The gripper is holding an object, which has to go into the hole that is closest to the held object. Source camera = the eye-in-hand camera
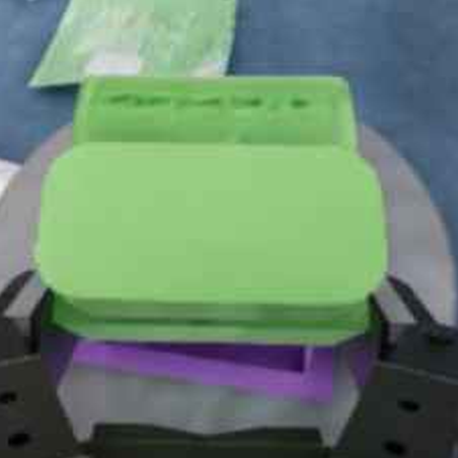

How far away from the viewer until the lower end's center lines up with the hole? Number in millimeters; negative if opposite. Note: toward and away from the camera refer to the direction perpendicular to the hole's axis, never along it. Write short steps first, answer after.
Lower end at (212, 222), hole at (207, 248)
Gap along the axis ≈ 21.7 mm
Pushed straight in, it lands at (215, 259)
Its miss has a component of 11.6 px toward the viewer
Scale that way ≈ 2.92 px/mm
Offset = 11.6 / 2.92 = 4.0 mm
=> +4.0

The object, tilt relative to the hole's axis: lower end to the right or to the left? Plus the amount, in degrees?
1 degree left

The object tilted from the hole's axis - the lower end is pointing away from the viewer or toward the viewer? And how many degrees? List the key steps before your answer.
If it were straight, the object would be seen about 31° from end-on
It's seen about 16° from end-on
Its back end leans 31 - 16 = 15° toward the viewer, so its lower end points away from the viewer
=> 15 degrees away

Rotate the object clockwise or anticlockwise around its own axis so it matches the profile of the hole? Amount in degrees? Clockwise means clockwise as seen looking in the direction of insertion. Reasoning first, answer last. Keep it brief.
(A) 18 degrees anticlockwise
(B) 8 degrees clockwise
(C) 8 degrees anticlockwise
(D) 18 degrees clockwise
Across its lower end, its midline runs from (97, 220) to (328, 225)
Matched to the hole, that would run from (99, 205) to (327, 240)
So it's rolled about 8° anticlockwise
=> B

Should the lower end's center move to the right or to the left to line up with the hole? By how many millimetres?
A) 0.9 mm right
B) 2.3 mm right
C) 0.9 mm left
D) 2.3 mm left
D

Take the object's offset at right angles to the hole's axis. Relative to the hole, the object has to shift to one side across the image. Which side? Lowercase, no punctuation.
left
